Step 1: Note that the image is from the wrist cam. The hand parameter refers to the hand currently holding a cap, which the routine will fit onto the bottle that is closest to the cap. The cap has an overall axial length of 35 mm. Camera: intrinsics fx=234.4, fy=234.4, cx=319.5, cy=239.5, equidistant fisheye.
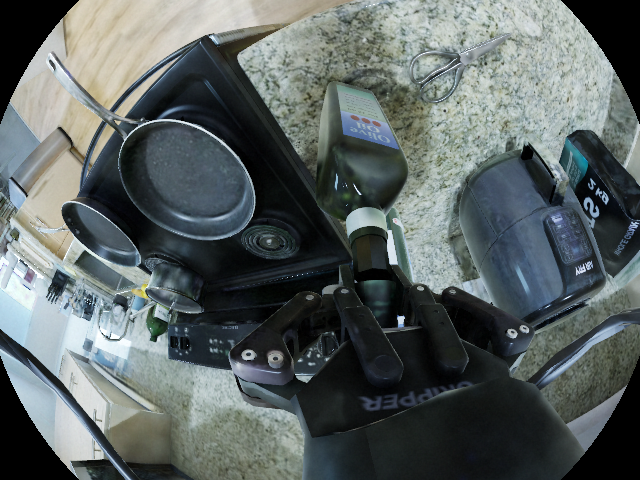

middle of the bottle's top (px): [372, 277]
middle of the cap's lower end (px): [372, 285]
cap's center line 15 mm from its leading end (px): [373, 307]
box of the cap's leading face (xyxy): [349, 279, 395, 290]
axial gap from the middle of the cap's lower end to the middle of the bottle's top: 6 mm
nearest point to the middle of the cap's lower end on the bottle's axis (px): [373, 285]
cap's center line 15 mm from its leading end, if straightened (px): [374, 306]
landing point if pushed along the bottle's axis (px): [371, 277]

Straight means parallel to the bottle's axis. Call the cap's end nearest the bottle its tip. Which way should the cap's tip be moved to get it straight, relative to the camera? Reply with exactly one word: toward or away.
away

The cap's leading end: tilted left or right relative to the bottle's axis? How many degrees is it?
right, 2 degrees

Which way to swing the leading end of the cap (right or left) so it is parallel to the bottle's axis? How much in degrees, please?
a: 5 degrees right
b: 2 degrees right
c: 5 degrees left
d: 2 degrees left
d
